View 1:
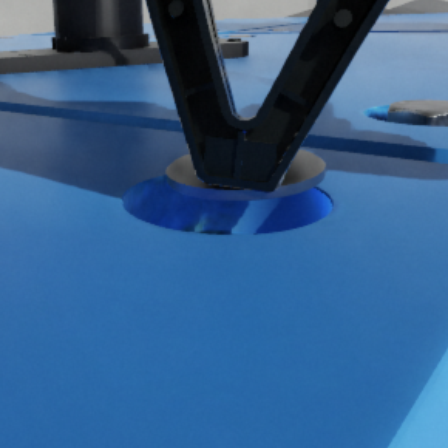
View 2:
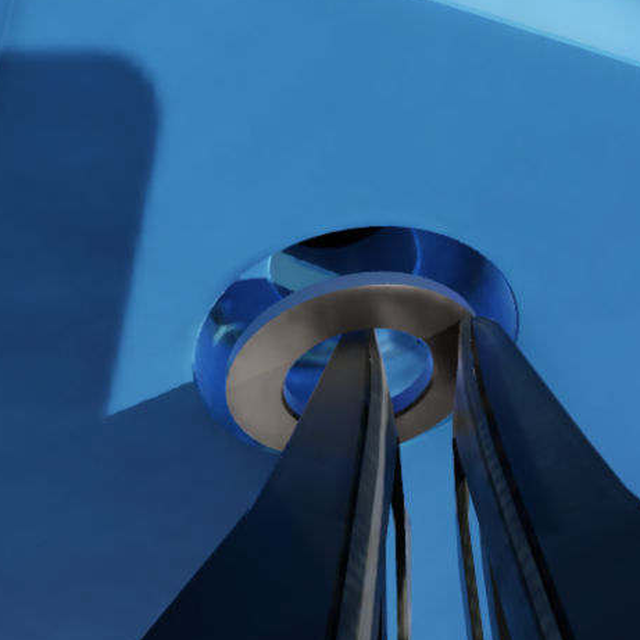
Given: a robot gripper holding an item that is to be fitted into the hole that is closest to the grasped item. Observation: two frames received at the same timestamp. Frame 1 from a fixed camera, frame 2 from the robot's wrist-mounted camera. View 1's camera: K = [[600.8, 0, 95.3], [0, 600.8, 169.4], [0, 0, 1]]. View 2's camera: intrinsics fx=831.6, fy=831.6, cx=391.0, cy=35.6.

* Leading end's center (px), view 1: [243, 176]
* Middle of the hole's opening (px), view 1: [224, 197]
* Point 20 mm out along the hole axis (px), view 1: [224, 96]
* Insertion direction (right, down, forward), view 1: [0.05, 0.96, 0.26]
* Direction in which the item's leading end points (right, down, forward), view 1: [0.11, 0.96, 0.26]
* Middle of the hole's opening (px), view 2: [361, 352]
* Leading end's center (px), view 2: [356, 361]
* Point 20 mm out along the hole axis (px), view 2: [389, 509]
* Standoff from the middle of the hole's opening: 4.2 mm
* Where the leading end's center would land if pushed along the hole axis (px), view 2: [351, 333]
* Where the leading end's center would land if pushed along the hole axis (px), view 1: [243, 196]
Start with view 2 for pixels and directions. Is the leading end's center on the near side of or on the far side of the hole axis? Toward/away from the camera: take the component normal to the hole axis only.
Near side
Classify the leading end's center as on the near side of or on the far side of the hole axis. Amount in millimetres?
3.7 mm to the near side
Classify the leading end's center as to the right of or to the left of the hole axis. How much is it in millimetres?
0.8 mm left
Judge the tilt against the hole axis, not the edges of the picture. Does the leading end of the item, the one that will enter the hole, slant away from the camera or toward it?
toward
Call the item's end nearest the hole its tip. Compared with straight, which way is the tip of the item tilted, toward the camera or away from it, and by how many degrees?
Toward the camera, 3°
